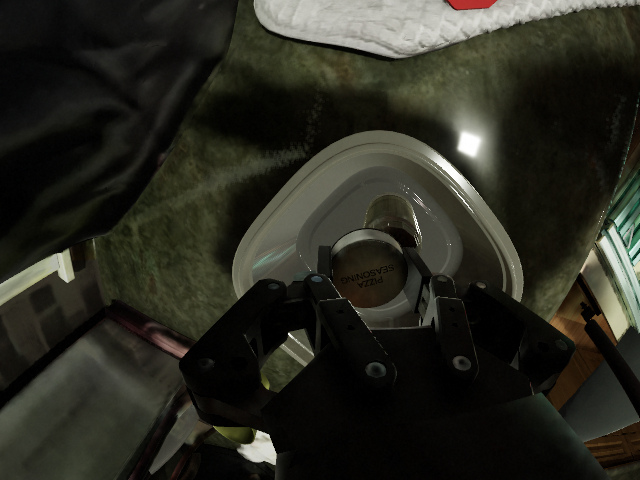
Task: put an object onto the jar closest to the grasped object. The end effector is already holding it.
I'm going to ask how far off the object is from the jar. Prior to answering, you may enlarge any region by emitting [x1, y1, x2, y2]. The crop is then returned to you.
[280, 150, 460, 330]
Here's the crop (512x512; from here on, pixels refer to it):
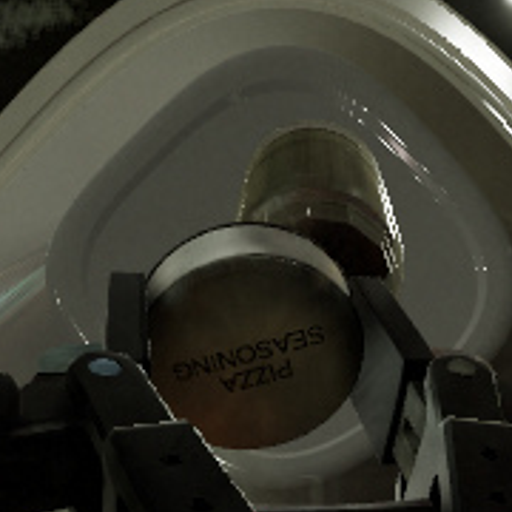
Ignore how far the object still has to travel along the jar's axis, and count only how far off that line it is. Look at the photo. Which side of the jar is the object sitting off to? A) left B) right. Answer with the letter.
A
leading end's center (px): (245, 322)
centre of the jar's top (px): (315, 294)
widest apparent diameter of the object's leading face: 220 px
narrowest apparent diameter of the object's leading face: 191 px
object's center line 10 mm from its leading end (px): (249, 348)
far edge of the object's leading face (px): (239, 412)
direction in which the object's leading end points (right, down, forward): [0.06, -0.42, 0.91]
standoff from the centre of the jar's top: 14 mm
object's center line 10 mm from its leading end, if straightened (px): (241, 345)
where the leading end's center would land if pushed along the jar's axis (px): (249, 295)
